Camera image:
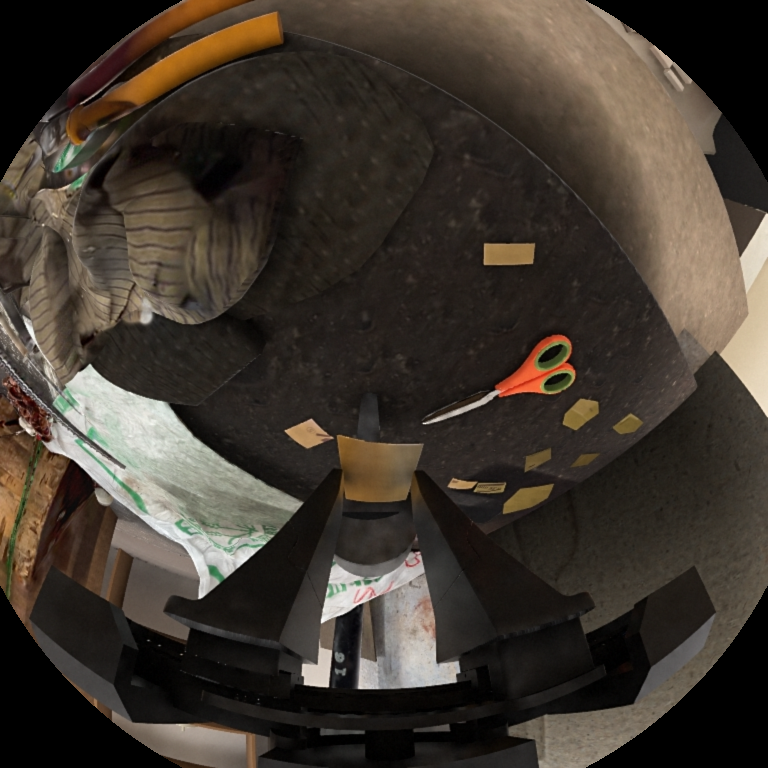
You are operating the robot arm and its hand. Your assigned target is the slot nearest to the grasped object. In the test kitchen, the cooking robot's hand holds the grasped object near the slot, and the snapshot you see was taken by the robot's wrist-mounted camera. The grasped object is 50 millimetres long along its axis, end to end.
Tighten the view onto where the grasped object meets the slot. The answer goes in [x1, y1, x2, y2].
[290, 390, 460, 560]
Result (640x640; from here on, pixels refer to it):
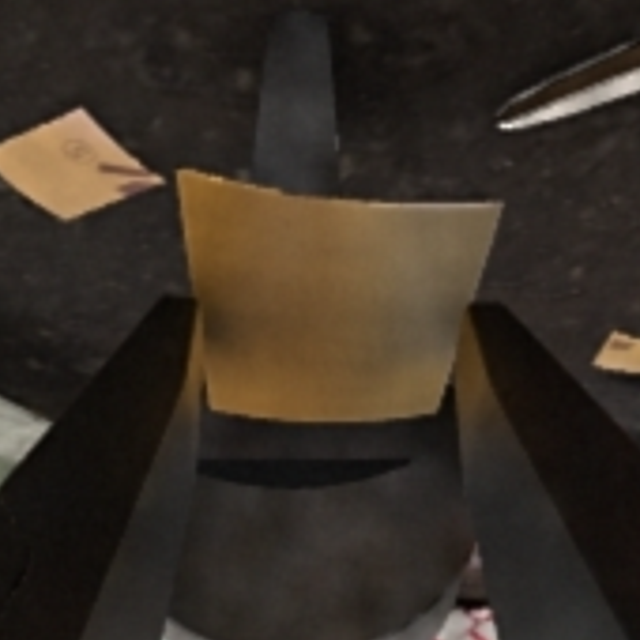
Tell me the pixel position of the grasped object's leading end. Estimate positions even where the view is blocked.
(324, 418)
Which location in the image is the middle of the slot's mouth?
(291, 474)
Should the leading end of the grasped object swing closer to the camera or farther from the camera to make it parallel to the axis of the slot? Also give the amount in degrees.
0°
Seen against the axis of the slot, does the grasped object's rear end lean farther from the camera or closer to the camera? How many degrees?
0°
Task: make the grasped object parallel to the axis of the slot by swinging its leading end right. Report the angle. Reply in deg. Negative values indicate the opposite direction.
0
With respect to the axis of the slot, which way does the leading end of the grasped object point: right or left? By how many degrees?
0°
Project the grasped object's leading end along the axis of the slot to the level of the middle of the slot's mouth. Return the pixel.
(325, 446)
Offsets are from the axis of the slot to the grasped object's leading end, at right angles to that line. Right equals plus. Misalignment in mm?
5 mm
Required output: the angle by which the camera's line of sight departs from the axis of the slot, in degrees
21°
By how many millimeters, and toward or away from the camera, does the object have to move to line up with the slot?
4 mm toward the camera.
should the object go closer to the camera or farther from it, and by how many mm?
closer to the camera, 4 mm
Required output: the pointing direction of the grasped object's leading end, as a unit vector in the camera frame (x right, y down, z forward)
[-0.01, 0.73, 0.69]
